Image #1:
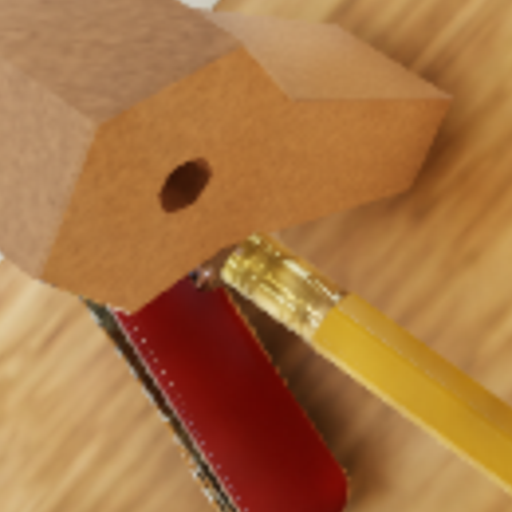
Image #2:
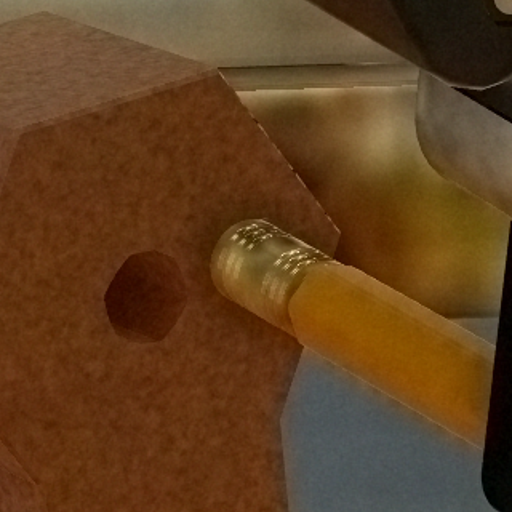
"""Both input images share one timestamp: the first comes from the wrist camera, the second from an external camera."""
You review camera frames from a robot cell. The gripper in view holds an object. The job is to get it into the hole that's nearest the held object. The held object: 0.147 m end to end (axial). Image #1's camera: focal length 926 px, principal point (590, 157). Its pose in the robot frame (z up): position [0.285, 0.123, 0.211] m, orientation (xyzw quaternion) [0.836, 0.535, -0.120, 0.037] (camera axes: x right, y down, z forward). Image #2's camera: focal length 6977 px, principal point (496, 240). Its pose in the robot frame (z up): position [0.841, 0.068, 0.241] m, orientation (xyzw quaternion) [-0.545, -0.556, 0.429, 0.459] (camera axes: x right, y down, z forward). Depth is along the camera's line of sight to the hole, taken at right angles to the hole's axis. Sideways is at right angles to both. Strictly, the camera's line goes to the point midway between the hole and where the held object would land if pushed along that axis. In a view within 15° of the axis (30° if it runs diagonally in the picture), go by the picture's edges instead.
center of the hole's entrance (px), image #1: (185, 185)
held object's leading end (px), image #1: (244, 255)
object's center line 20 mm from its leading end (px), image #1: (378, 352)
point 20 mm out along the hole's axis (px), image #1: (301, 268)
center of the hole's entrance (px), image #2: (146, 297)
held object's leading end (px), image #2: (247, 257)
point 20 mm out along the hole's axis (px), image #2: (271, 345)
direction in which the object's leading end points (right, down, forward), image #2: [-0.53, -0.29, 0.80]
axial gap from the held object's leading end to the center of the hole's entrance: 16.1 mm
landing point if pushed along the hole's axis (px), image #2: (146, 220)
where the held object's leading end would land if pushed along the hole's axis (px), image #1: (147, 184)
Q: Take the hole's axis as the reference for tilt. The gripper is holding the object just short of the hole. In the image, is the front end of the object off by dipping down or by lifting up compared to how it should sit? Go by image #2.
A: up
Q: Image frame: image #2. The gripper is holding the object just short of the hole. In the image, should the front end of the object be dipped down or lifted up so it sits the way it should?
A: down
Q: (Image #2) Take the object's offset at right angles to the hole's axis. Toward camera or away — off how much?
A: 2.8 mm toward the camera.
